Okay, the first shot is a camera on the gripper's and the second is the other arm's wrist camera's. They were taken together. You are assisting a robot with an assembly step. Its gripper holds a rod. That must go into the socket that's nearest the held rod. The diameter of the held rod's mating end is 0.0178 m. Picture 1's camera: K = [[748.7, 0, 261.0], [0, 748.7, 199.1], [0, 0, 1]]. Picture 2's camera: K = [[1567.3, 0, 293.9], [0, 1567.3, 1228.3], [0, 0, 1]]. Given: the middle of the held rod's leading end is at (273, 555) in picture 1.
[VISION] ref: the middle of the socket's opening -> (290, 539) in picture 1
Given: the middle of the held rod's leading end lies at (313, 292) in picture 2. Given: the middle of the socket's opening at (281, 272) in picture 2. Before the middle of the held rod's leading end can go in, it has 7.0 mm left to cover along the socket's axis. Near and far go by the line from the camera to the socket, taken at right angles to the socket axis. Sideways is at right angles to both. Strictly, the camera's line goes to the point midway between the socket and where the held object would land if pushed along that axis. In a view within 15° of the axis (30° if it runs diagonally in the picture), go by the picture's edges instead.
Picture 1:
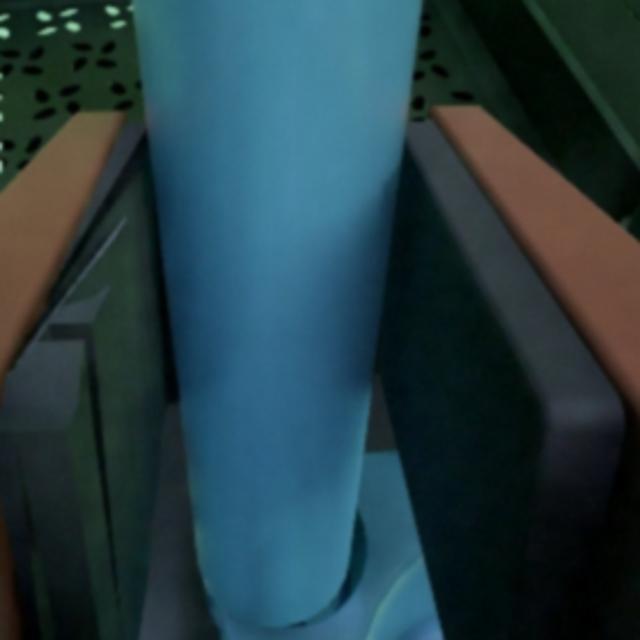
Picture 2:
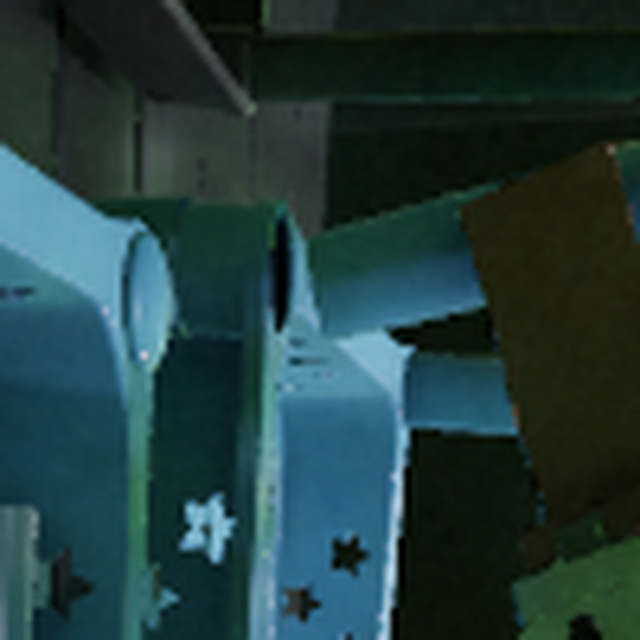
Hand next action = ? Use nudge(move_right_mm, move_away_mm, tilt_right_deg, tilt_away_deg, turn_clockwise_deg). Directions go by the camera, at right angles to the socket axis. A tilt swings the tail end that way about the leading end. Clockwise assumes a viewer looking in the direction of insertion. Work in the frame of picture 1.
nudge(1.9, 4.1, 3, -16, 0)
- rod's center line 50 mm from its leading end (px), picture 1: (275, 198)
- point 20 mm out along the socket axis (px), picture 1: (296, 481)
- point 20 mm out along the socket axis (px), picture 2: (386, 278)
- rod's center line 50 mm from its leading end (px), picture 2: (582, 221)
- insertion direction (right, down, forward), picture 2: [-0.98, -0.15, 0.17]
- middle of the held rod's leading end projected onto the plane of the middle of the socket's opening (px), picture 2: (277, 290)
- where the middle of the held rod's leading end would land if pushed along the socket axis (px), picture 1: (272, 572)
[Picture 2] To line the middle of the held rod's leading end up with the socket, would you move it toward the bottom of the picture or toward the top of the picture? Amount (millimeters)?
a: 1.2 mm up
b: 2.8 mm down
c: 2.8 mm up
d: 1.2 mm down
c
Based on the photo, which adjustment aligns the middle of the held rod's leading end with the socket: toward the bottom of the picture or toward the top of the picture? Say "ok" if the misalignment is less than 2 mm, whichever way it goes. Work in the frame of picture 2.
up
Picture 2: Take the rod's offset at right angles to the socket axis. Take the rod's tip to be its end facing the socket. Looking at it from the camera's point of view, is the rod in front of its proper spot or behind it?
front
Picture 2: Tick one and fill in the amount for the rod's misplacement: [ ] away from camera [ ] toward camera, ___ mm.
Toward camera, 3.5 mm
